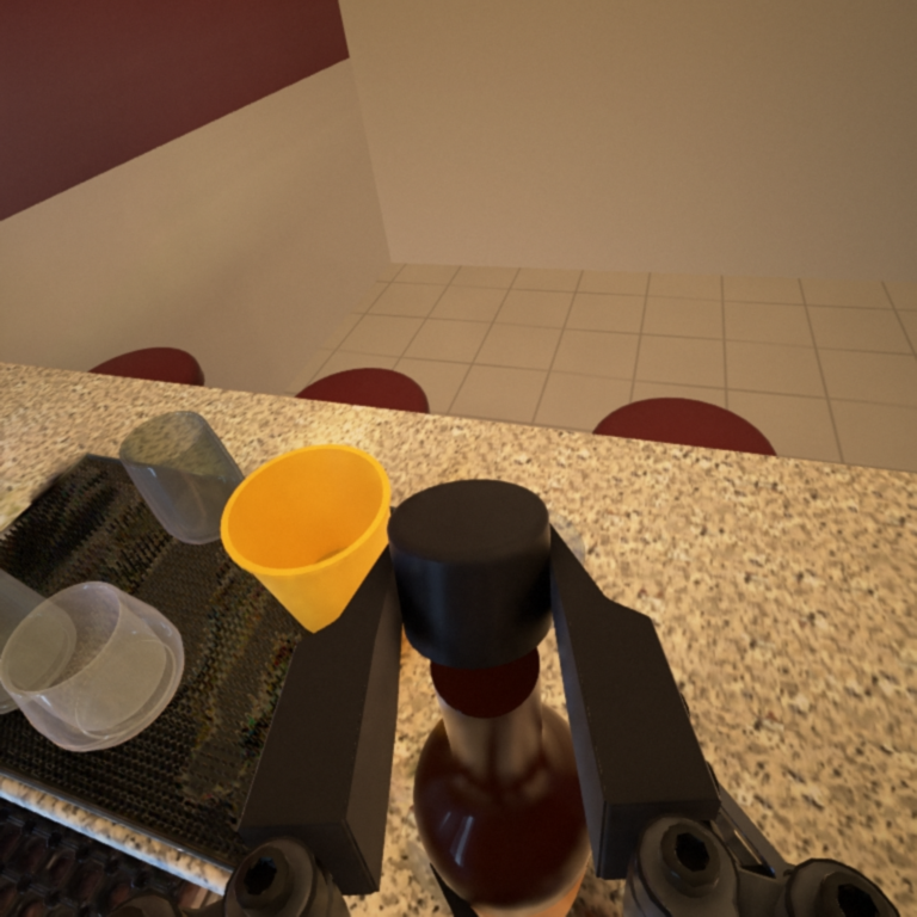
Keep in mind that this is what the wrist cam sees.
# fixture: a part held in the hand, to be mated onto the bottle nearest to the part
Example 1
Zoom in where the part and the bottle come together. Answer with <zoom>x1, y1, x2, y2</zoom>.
<zoom>240, 420, 690, 870</zoom>
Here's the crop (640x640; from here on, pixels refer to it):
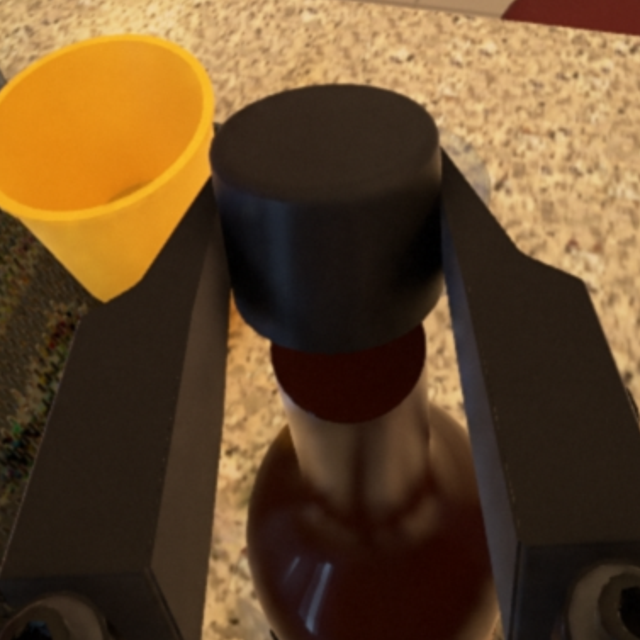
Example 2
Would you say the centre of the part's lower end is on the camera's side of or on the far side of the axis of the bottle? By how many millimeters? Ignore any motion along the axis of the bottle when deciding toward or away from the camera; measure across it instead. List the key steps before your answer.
Bottom at [337, 273], bottle at [347, 339]
Gap along the axis ≈ 30.3 mm
Pushed straight on, it lands at [351, 362]
Its miss has a component of 23.0 px towards the camera
Scale that way ≈ 5.57 px/mm
Offset = 23.0 / 5.57 = 4.1 mm
=> 4.1 mm to the camera's side
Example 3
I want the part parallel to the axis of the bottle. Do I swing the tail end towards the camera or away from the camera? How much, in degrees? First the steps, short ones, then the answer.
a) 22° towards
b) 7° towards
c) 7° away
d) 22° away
If it were straight, the part would be seen about 29° from end-on
It's seen about 51° from end-on
Its tail end leans 51 - 29 = 22° away from the camera, so its bottom points towards the camera
=> a
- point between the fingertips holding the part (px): [328, 156]
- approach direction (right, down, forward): [0.10, 0.71, 0.70]
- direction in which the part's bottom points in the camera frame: [0.10, 0.92, 0.39]
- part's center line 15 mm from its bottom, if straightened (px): [328, 216]
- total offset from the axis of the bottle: 4.1 mm
